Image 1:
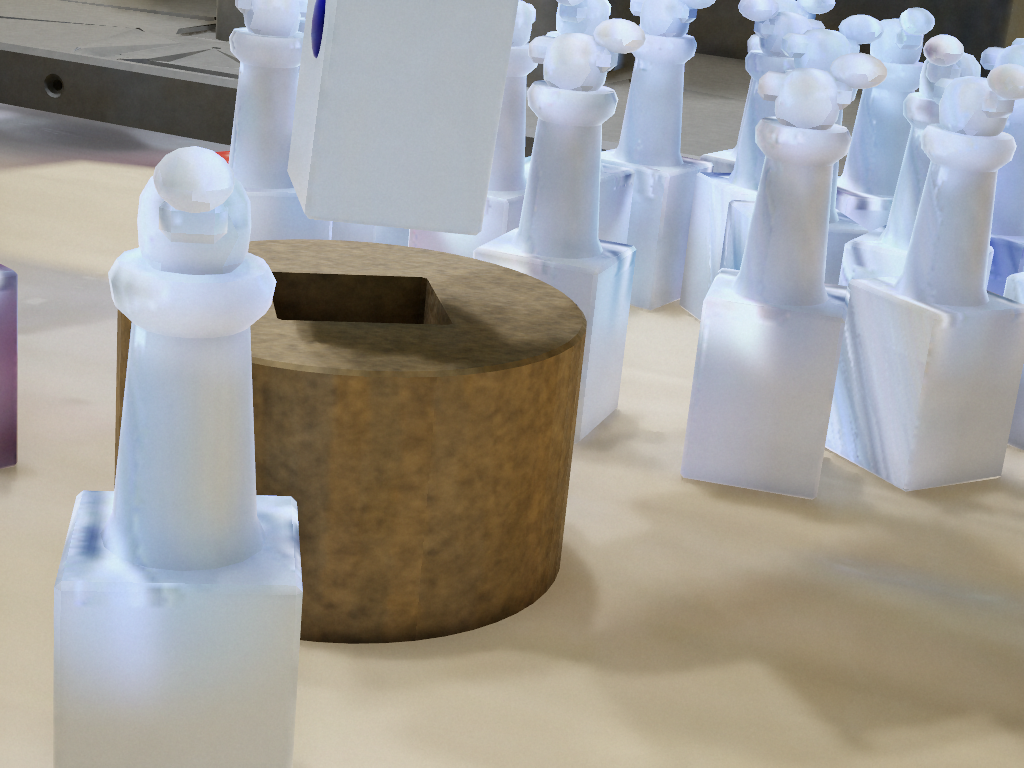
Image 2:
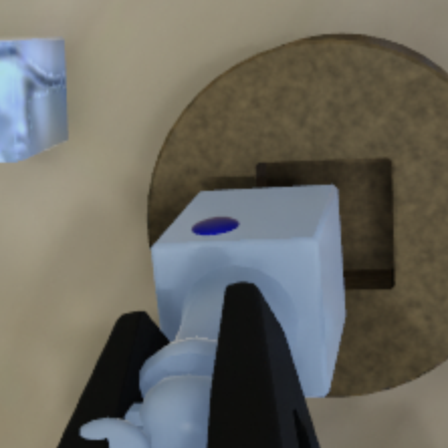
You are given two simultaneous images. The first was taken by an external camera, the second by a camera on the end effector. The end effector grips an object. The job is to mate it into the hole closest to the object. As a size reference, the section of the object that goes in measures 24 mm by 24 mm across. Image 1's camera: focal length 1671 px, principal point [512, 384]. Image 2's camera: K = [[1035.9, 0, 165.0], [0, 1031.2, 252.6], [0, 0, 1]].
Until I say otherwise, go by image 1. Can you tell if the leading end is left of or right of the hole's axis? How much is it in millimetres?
right, 3 mm

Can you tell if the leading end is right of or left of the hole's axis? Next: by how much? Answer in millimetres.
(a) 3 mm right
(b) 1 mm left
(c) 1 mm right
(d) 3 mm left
a

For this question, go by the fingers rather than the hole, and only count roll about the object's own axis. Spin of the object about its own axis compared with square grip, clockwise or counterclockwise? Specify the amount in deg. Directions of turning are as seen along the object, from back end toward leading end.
clockwise, 8°

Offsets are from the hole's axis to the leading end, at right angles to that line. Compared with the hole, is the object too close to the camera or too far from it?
Too close

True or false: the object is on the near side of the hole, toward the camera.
True

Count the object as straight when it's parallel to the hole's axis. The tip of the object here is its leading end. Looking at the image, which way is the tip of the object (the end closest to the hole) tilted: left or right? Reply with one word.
left

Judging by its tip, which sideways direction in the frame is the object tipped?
Left

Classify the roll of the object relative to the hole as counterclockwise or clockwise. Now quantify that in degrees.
counterclockwise, 1°

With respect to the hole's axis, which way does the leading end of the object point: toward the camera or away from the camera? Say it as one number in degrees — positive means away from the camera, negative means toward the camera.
1

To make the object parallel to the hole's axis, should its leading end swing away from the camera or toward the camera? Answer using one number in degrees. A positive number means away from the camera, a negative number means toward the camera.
-1

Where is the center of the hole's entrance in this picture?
[356, 297]

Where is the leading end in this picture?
[380, 205]

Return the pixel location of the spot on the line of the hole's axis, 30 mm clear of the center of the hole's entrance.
[369, 92]

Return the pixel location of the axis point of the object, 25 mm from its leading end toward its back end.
[405, 25]

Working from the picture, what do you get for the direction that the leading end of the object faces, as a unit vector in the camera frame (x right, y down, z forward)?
[-0.16, 0.93, 0.33]

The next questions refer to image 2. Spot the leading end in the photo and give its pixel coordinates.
[271, 254]

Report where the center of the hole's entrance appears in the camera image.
[325, 226]

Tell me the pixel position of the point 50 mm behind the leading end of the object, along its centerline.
[216, 368]

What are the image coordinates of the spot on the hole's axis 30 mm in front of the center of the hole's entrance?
[312, 264]

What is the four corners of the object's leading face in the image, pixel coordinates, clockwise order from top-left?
[197, 190], [337, 183], [346, 318], [210, 320]

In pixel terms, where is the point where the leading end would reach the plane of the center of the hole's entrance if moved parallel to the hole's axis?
[281, 234]

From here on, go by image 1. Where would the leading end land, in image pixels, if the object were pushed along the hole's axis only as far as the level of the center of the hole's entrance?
[373, 313]

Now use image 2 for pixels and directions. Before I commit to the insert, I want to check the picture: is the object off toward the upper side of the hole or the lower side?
It's off toward the lower side in the picture.

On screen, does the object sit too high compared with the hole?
No

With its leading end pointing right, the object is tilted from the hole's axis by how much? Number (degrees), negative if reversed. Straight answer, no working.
1

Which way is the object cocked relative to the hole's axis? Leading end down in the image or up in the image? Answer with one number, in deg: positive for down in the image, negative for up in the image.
-4
